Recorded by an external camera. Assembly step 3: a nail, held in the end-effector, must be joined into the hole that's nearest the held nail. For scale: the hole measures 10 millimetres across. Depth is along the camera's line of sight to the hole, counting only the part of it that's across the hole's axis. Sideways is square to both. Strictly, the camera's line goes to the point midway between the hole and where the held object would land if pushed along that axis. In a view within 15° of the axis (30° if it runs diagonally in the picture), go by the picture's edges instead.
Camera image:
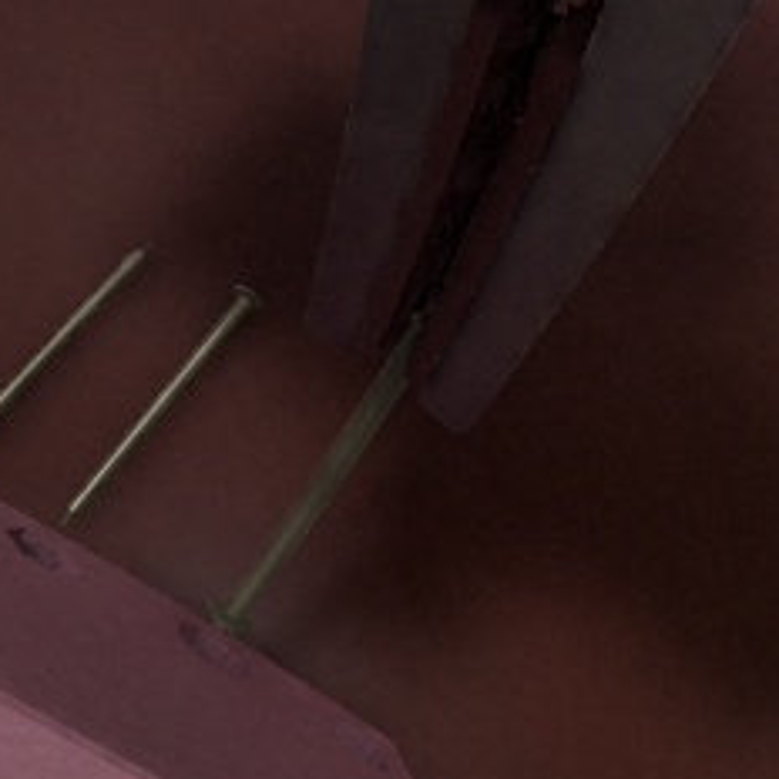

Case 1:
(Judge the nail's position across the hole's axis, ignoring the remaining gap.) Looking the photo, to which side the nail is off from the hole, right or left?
Left
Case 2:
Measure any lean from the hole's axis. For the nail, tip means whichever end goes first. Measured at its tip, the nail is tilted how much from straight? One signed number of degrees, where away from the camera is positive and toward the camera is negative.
+10.9°
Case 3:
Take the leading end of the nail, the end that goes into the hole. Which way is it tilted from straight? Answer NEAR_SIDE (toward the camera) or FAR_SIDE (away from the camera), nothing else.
FAR_SIDE
